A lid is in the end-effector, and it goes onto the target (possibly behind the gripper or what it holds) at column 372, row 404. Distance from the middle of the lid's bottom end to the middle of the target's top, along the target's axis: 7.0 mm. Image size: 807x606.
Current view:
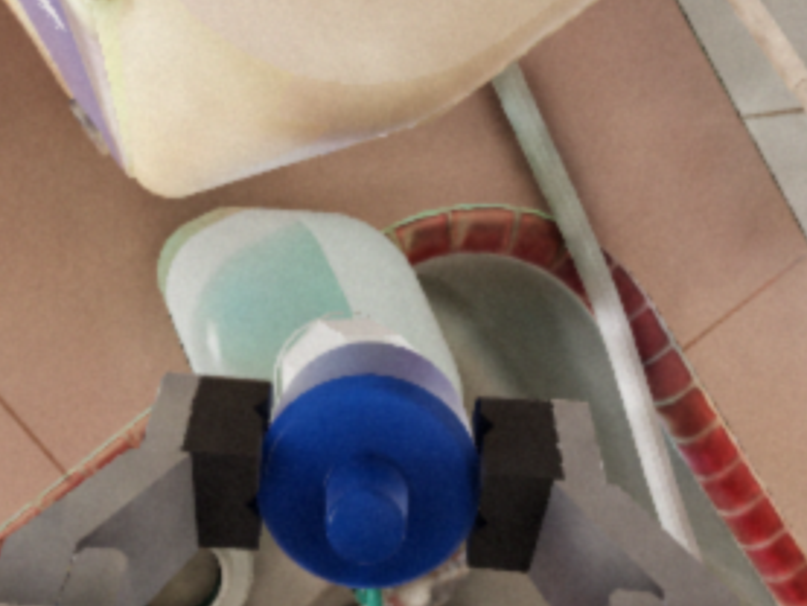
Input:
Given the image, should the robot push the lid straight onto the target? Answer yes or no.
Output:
No. Swing the lid's rear end 15 deg right and 3 deg toward the top of the picture, pivoting on its leading end. Shift the lid 2.1 mm right and 3.1 mm toward the top of the picture. Then push it straight on.
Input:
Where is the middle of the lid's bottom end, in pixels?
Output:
(370, 434)
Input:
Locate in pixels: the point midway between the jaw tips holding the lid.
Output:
(371, 416)
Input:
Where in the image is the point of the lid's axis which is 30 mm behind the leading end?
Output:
(366, 504)
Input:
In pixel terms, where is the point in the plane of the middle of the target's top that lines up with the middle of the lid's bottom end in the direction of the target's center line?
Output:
(359, 424)
